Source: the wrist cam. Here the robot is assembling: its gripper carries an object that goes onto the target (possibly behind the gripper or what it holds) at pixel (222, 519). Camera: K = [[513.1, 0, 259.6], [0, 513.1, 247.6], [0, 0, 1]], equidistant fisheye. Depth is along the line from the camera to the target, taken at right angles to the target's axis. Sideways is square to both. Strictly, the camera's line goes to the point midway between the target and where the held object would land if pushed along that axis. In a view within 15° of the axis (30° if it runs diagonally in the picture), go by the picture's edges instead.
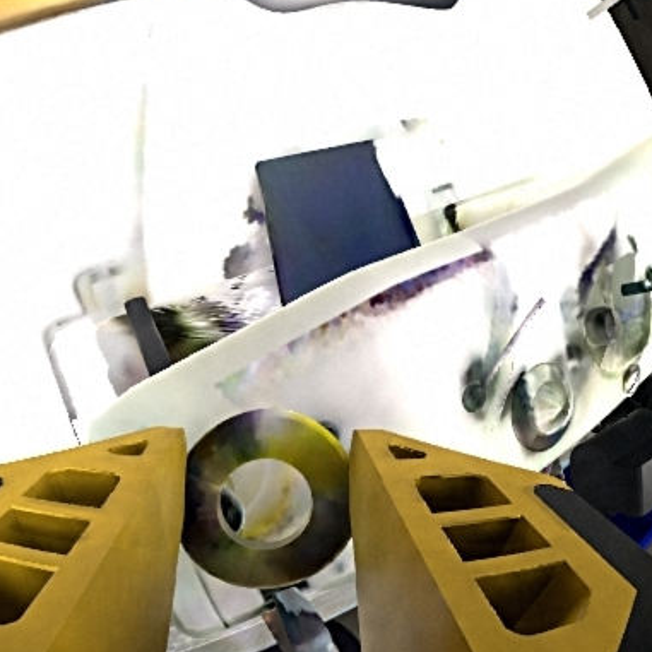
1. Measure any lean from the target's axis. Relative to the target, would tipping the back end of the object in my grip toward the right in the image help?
Yes

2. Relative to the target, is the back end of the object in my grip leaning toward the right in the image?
No

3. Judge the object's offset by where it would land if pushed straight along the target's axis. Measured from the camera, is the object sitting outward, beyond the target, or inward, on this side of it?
Inward

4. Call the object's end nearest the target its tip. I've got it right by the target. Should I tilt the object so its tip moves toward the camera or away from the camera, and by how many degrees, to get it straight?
Tip toward the camera, 11.5°

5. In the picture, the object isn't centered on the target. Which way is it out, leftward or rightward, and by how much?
Rightward, 10 mm
